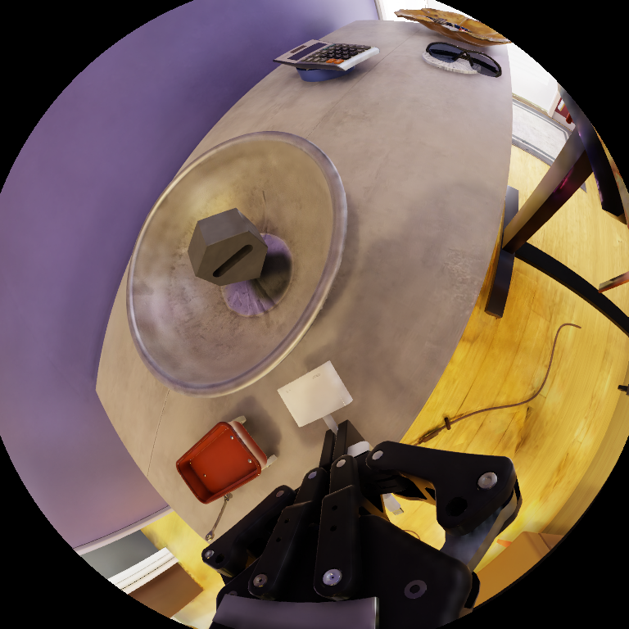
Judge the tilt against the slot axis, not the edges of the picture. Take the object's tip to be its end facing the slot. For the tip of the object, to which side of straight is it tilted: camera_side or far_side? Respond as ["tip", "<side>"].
["tip", "camera_side"]
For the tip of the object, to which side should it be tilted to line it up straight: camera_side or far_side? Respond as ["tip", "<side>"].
["tip", "far_side"]
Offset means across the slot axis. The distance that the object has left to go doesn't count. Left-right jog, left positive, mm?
5.8 mm
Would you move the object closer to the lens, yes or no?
No
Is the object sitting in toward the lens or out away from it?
in
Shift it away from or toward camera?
Away
